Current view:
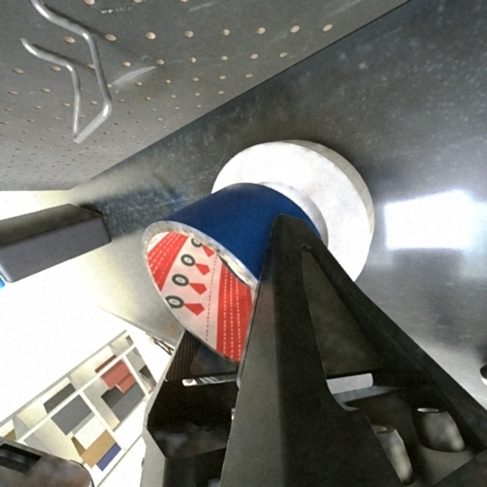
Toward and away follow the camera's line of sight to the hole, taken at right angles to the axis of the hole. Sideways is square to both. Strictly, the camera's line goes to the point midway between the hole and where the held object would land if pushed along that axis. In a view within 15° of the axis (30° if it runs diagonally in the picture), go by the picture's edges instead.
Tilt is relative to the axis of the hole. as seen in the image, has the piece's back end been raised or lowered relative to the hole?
it's been lowered.
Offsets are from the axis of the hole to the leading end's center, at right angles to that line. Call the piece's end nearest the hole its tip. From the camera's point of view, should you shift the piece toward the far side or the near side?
The far side
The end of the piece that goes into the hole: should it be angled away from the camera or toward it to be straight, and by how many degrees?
Away from the camera, 4°
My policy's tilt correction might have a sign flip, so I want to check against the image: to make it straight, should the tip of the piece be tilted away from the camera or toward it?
The tip should be tilted away from the camera.
